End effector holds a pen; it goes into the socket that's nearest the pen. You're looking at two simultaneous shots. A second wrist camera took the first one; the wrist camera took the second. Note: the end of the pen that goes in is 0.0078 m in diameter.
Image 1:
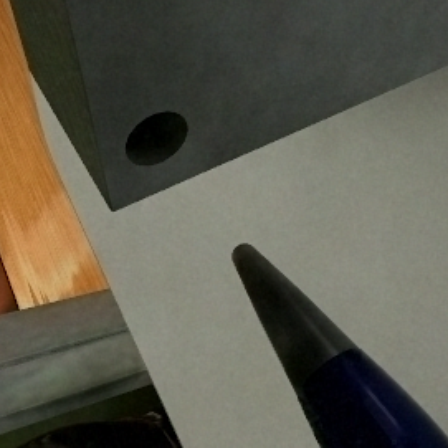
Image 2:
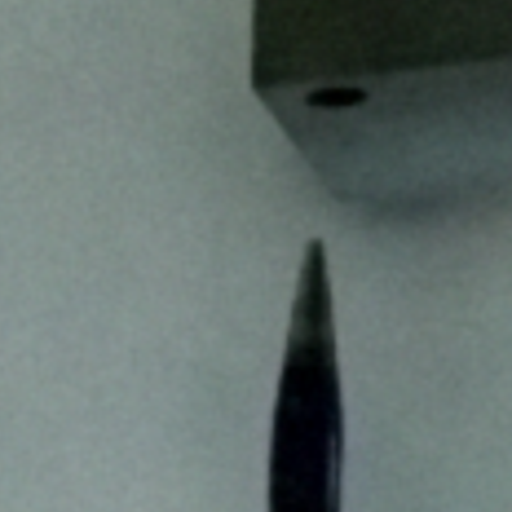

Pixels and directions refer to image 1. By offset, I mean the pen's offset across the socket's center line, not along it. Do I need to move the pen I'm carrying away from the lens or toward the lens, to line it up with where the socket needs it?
I need to move it toward the lens.

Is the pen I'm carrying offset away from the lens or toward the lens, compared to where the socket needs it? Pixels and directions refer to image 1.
It's offset away from the lens.

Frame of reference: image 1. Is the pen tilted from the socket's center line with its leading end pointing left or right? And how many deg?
0.5° left
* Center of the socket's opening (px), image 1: (157, 139)
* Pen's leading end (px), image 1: (239, 249)
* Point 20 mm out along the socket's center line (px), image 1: (229, 241)
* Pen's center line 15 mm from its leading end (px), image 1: (310, 346)
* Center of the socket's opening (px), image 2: (335, 98)
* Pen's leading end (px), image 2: (314, 240)
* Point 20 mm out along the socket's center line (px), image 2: (329, 237)
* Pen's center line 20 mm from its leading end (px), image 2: (309, 372)
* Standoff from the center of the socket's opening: 20.0 mm
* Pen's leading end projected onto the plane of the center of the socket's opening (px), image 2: (320, 102)
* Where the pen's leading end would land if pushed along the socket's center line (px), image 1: (167, 148)

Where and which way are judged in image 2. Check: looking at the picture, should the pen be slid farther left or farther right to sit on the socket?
Farther right

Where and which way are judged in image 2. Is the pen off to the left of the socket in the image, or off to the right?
It's off to the left.
